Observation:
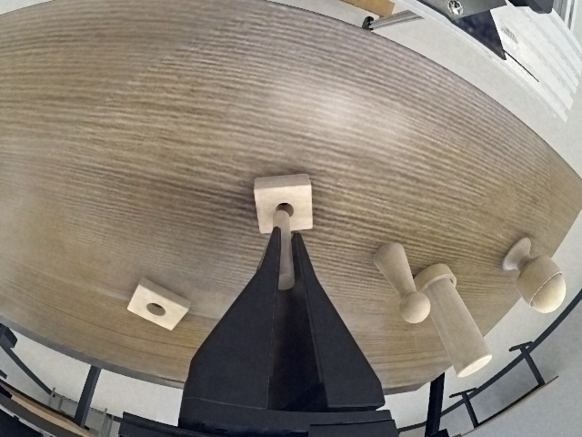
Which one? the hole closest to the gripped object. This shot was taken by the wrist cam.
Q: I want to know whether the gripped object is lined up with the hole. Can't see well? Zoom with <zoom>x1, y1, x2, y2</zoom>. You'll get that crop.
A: <zoom>240, 180, 340, 280</zoom>
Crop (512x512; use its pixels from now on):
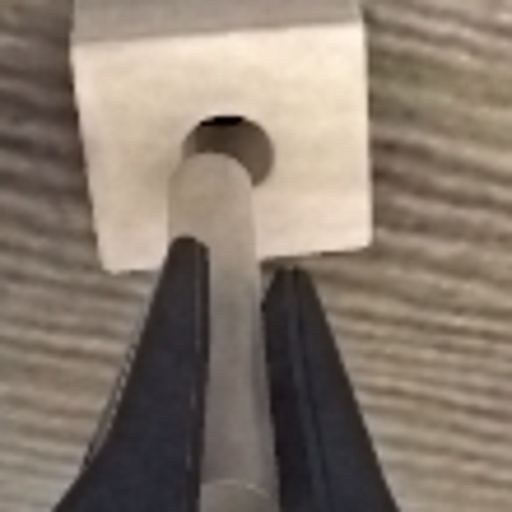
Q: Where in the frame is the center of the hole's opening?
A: [226, 157]
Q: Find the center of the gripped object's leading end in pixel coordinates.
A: [209, 185]
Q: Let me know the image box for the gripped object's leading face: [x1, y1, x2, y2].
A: [167, 149, 251, 220]
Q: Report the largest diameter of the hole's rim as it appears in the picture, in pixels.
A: 92 px
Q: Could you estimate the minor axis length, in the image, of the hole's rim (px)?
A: 78 px
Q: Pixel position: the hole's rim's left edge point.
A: [180, 161]
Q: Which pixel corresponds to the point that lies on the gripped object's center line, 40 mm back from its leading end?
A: [222, 449]
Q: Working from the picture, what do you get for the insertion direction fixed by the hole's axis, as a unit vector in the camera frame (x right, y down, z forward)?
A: [-0.07, -0.54, 0.84]
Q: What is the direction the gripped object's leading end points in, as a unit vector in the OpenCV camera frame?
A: [-0.05, -0.54, 0.84]
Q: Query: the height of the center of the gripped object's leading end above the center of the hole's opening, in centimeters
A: 0.25 cm
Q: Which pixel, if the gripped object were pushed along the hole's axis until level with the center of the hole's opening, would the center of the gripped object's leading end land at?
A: [208, 173]
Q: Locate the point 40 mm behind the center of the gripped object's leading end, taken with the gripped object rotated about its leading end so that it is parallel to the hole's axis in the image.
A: [228, 448]
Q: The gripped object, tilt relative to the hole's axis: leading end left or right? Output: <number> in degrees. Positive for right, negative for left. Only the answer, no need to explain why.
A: +1
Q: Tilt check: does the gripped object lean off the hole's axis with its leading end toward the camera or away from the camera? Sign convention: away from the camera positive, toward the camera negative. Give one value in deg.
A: 0
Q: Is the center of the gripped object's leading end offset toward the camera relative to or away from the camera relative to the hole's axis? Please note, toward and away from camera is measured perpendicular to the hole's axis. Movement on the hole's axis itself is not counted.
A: Away
